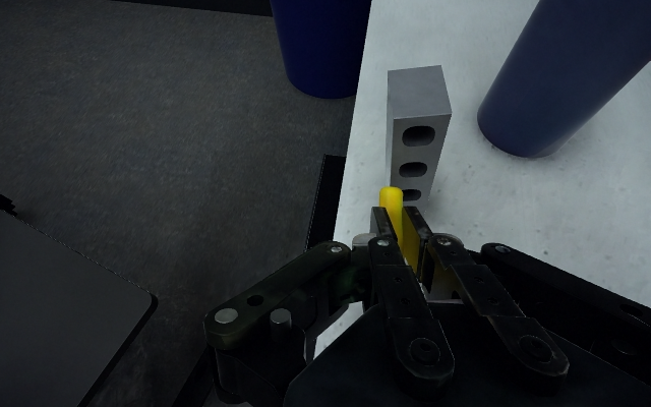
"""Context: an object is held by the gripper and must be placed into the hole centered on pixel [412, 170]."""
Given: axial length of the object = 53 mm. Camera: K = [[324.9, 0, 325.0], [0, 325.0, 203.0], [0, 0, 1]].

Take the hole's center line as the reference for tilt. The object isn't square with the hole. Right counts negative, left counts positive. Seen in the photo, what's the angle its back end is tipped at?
6°
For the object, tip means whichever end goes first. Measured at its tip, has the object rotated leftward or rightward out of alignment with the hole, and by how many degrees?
Rightward, 6°
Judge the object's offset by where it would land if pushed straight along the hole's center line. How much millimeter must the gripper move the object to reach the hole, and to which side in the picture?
12 mm to the right
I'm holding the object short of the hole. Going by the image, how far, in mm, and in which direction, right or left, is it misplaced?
12 mm, left
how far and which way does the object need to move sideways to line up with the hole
12 mm right
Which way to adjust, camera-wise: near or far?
Near.
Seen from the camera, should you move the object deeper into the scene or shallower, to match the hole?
Shallower
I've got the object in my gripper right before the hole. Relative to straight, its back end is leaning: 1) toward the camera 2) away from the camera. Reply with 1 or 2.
2
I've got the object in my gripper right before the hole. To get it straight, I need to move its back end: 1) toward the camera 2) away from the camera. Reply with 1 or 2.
1
